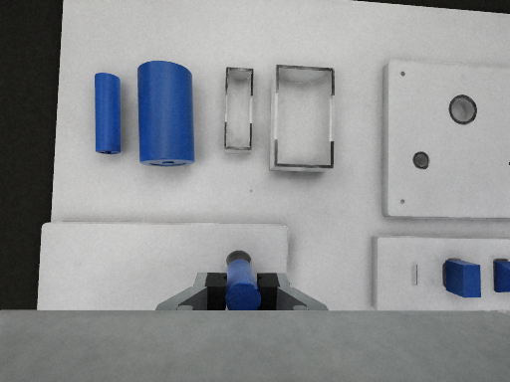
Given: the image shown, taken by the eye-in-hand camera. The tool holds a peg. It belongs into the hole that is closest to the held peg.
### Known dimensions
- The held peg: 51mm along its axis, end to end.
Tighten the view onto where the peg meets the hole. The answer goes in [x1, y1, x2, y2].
[190, 230, 290, 330]
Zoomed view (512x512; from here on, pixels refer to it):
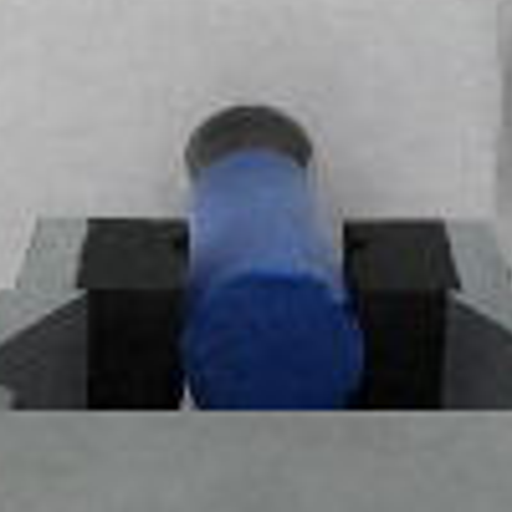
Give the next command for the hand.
Shift the peg 0.6 mm left and 4.0 mm up in the image. Then guide it straight in.
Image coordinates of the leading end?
[253, 211]
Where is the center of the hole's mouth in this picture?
[248, 173]
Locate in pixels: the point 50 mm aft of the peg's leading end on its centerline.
[271, 355]
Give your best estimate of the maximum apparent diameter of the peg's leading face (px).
133 px
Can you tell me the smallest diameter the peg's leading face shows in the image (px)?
129 px
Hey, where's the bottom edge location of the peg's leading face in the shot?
[253, 278]
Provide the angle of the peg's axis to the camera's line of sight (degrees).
14°
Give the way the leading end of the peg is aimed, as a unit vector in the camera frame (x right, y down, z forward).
[-0.09, 0.03, 1.00]
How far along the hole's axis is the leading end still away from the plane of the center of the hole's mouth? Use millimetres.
Hard to tell from nearly end-on: about 0 to 10 mm. A look from the side would settle it.
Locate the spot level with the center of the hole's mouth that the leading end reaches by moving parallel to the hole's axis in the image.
[252, 205]
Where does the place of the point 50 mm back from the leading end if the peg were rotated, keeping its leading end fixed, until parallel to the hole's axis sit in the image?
[272, 347]
